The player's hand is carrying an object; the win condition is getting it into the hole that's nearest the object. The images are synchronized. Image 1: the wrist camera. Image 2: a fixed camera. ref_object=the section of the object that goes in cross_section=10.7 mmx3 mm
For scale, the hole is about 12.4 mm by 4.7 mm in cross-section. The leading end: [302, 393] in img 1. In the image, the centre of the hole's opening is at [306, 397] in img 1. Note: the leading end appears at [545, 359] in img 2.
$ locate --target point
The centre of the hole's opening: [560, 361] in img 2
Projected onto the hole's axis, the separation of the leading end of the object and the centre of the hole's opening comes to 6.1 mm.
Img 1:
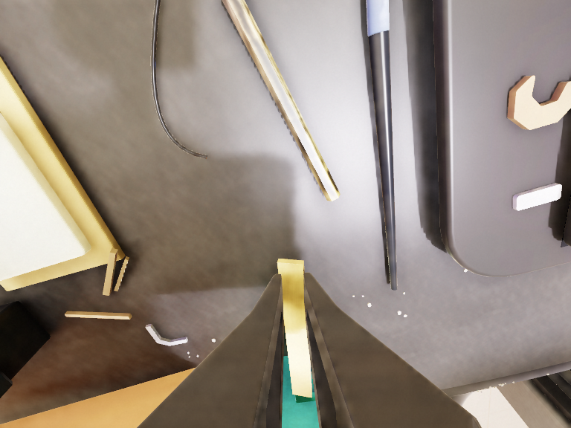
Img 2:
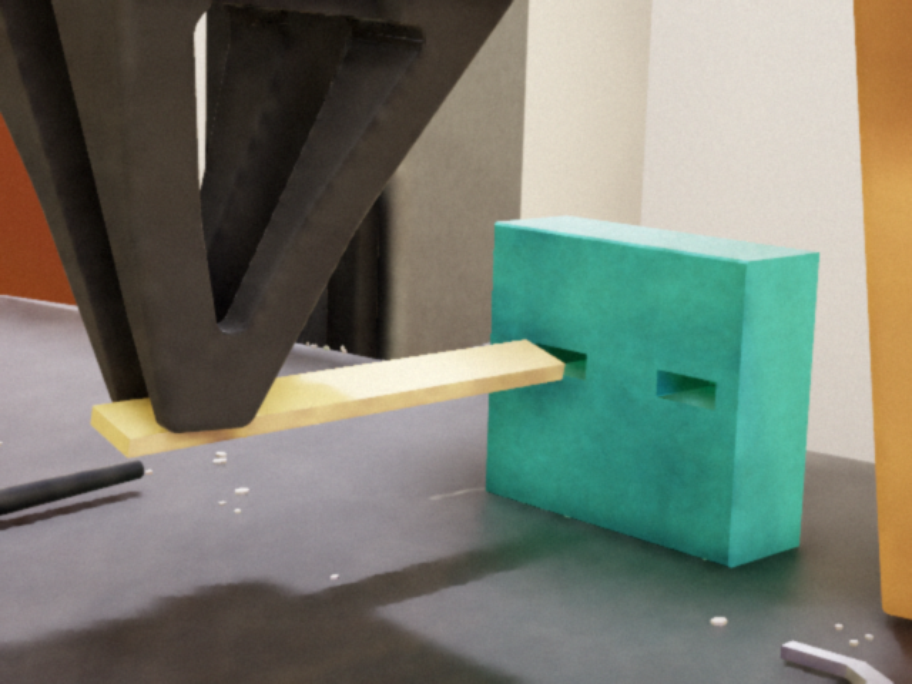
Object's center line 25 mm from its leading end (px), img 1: [299, 362]
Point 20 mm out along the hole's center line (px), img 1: [304, 374]
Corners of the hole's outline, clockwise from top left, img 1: [295, 394], [316, 391], [317, 400], [296, 403]
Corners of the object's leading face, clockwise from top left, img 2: [526, 339], [568, 363], [564, 379], [522, 355]
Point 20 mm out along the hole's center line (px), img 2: [479, 375]
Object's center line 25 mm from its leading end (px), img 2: [438, 376]
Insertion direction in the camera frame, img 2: [0.72, -0.11, 0.68]
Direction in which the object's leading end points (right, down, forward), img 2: [0.73, -0.11, 0.67]
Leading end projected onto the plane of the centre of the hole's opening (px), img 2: [569, 355]
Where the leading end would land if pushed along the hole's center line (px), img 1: [303, 400]
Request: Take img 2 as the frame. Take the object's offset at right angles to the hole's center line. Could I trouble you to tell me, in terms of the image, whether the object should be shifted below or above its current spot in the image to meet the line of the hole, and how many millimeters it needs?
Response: Below, 1 mm
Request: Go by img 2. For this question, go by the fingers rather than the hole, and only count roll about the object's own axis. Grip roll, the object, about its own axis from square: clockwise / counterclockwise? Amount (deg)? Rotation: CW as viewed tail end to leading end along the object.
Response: 11 deg clockwise
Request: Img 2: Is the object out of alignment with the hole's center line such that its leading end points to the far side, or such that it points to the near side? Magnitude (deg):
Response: 1 deg to the near side
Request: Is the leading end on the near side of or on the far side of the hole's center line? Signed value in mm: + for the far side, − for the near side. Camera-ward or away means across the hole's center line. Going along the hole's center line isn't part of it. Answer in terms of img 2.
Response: -2
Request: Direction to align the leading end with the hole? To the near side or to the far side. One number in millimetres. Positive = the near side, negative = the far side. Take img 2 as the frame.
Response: -2
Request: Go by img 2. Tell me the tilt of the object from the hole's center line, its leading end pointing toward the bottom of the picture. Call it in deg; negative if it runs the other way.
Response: 0
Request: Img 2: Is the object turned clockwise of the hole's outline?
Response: Yes.
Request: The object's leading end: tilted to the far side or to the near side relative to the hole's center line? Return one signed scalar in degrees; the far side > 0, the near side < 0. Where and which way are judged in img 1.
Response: 0
